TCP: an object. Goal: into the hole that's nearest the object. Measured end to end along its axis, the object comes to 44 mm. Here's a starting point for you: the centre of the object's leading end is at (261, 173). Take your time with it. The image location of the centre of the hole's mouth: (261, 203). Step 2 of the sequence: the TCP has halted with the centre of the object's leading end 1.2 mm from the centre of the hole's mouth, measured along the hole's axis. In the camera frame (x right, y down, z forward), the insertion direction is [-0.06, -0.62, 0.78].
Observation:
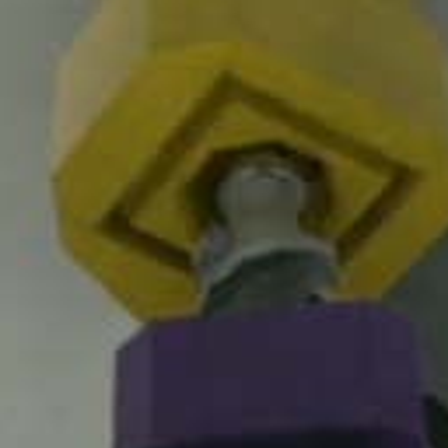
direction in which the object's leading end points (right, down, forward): [-0.07, -0.68, 0.73]
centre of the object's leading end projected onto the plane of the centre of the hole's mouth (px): (260, 163)

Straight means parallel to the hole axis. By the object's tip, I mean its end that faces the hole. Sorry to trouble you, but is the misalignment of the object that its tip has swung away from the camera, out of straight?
No

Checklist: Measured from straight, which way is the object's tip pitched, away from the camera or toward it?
The tip is pitched 4.4° toward the camera.

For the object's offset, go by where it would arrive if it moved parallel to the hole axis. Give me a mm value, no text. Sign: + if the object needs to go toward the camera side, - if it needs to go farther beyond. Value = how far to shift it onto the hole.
-4.4

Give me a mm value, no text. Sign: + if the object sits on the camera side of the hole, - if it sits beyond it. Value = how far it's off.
4.4

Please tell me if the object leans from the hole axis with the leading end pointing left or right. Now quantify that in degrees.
left, 0.9°
